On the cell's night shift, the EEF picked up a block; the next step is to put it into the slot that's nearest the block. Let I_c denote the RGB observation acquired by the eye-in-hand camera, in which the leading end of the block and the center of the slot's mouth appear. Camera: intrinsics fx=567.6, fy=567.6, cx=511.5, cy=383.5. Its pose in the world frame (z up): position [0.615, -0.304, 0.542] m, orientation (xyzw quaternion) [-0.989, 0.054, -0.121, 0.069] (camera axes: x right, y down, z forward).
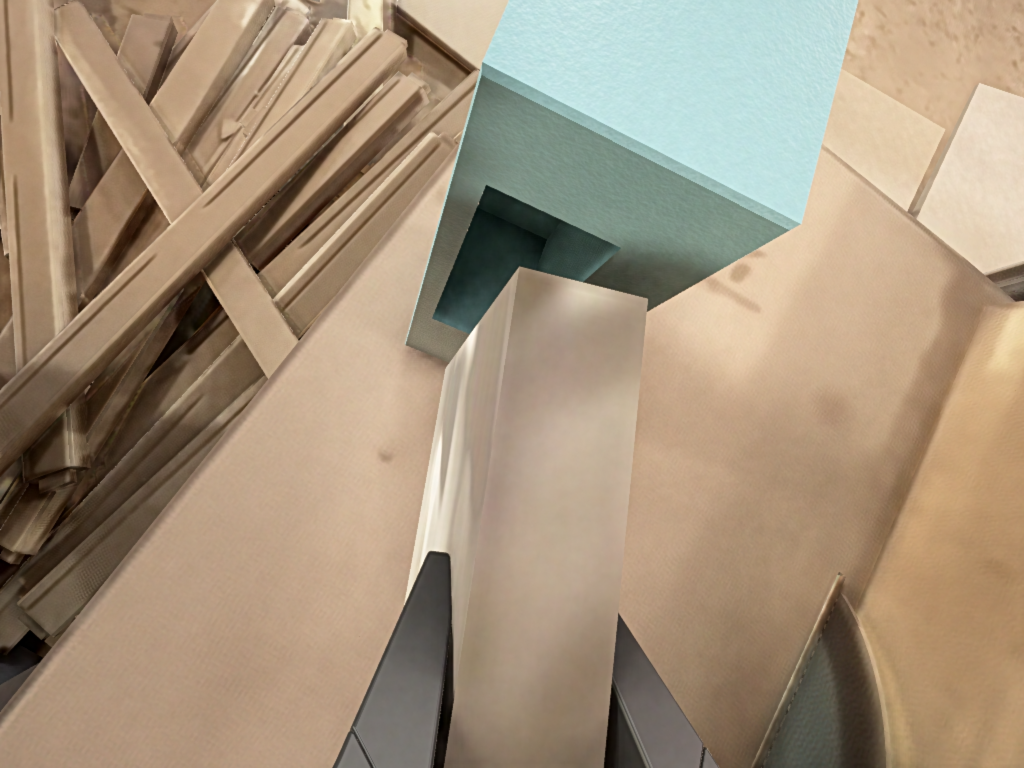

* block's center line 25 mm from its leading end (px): [504, 449]
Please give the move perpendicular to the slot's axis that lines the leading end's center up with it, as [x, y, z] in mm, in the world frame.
[-7.8, 4.0, 3.5]
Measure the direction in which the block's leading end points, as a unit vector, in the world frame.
[0.28, 0.96, -0.04]
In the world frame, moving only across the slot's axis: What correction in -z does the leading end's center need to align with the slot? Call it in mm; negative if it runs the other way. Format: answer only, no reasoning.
-3.5
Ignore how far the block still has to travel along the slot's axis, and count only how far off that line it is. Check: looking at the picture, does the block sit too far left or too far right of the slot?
Too far right
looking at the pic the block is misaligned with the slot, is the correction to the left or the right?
to the left
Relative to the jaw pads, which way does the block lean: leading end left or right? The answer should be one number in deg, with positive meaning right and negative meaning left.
0
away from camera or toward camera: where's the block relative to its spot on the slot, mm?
away from camera, 4.5 mm
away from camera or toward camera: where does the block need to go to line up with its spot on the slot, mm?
toward camera, 4.5 mm
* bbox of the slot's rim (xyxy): [431, 184, 621, 349]
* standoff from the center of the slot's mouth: 8.0 mm
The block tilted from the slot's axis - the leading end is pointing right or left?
left
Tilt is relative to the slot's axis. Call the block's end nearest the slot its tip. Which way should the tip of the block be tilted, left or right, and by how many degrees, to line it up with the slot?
Right, 11 degrees
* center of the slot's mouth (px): [499, 293]
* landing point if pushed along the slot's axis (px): [530, 312]
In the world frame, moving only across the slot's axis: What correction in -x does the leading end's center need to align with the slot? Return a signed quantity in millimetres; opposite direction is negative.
7.8
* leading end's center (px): [519, 342]
